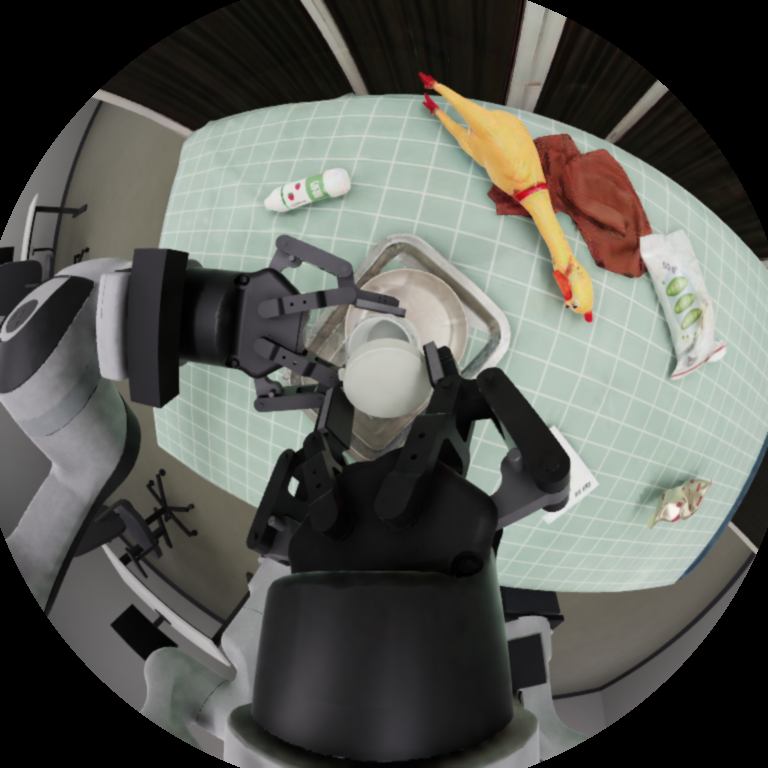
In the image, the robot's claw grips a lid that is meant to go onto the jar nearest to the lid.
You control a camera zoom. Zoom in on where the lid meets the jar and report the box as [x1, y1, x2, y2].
[300, 270, 490, 460]
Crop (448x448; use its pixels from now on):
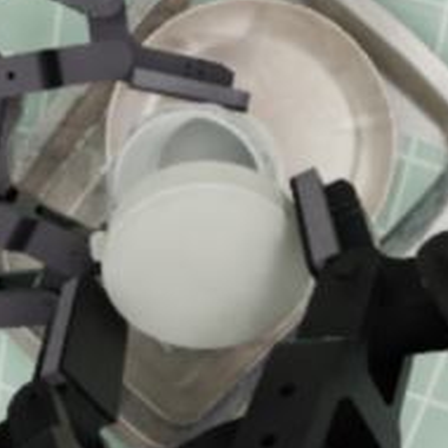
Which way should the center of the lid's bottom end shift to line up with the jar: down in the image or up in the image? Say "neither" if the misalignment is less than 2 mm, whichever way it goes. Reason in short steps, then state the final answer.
Leading end at (198, 248), jar at (187, 190)
Gap along the axis ≈ 13.9 mm
Pushed straight on, it lands at (209, 237)
Its miss has a component of 46.7 px down in the image
Scale that way ≈ 3.47 px/mm
Offset = 46.7 / 3.47 = 13.5 mm
Final answer: Up
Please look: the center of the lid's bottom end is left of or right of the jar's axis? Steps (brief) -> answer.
Leading end at (198, 248), jar at (187, 190)
Gap along the axis ≈ 13.9 mm
Pushed straight on, it lands at (209, 237)
Its miss has a component of 21.8 px right
Scale that way ≈ 3.43 px/mm
Offset = 21.8 / 3.43 = 6.4 mm
Final answer: Right
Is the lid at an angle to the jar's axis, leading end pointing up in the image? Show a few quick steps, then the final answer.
Leading end at (198, 248)
10 mm back along its center line: (198, 271)
If it were straight, that would be at (189, 256)
The difference has a component of 15.5 px down in the image
At about 3.85 px/mm, that's 15.5 / 3.85 = 4.0 mm
Its tail end leans asin(4.0 / 10) = 24° that way, so its leading end points up in the image
Final answer: Yes
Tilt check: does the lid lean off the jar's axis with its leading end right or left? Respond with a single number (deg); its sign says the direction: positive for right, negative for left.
-12
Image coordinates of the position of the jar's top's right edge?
(268, 193)
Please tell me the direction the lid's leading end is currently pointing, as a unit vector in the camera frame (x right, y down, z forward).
[0.00, -0.61, 0.79]
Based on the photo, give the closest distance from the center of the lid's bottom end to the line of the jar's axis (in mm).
14.9
